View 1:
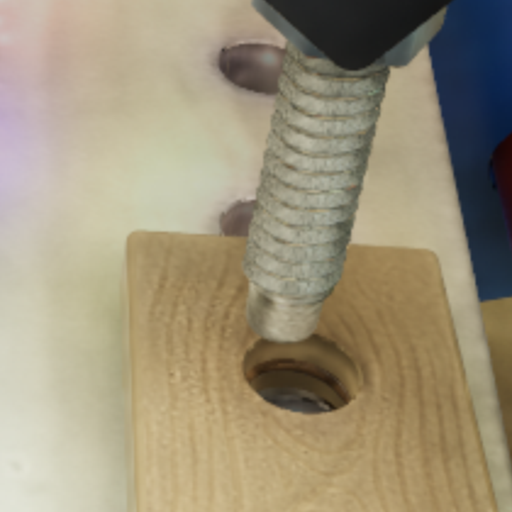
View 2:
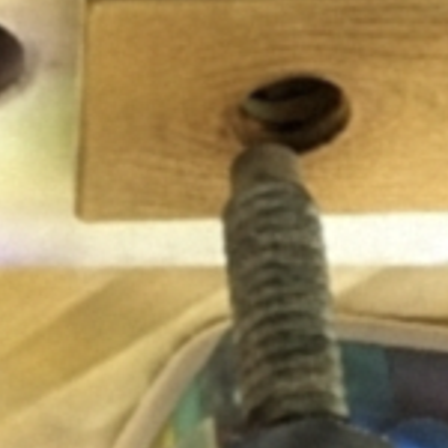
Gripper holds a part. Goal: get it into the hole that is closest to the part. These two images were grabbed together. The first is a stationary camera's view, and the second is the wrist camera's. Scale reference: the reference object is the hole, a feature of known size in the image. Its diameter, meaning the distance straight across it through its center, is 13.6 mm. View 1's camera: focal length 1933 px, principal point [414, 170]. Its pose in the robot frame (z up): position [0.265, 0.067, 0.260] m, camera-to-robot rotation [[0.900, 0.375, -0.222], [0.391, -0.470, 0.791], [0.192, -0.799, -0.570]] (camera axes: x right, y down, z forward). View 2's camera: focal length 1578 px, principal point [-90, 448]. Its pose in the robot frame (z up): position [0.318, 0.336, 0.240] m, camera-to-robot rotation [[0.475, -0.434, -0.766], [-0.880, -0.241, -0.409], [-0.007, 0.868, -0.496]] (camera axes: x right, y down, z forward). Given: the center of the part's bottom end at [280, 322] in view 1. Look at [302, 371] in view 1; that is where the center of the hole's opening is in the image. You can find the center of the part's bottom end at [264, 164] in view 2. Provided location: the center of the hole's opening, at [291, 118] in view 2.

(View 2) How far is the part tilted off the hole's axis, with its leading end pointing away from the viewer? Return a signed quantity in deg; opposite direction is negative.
1
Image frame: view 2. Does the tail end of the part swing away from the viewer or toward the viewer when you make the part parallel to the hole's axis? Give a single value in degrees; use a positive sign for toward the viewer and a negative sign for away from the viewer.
-1
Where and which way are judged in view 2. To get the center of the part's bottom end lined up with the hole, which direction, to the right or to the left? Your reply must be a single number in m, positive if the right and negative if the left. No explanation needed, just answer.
0.004
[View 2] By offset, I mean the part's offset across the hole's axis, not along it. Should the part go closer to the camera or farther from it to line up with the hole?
Closer
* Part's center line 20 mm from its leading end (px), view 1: [310, 184]
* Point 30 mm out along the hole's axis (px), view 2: [322, 326]
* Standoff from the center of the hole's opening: 0.004 m
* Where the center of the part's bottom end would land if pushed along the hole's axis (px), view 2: [260, 136]
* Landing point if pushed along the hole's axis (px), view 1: [274, 350]
